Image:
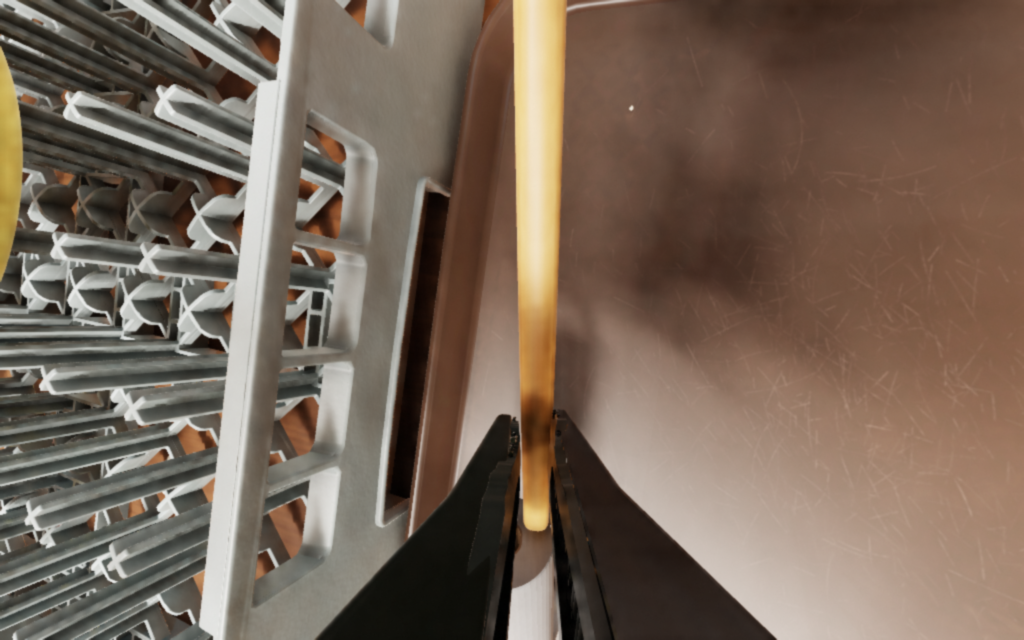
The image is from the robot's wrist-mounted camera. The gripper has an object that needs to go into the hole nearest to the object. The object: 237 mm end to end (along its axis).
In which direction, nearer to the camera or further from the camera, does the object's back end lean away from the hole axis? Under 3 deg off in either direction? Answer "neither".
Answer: neither

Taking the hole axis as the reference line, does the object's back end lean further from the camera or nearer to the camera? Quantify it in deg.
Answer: 1 deg nearer

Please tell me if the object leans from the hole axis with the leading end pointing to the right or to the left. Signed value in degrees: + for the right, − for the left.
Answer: -1

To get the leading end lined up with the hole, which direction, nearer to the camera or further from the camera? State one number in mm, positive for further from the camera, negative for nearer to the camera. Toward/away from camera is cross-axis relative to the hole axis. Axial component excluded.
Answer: -4.4

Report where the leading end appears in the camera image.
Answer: (536,521)

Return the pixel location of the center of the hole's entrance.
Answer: (503,538)

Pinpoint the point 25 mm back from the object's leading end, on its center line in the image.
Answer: (536,459)

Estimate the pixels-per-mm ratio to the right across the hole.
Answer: 3.7

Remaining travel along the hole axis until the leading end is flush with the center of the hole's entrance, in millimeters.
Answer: 0.1 mm

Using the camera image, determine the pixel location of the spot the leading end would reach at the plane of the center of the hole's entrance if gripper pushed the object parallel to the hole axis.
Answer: (536,521)
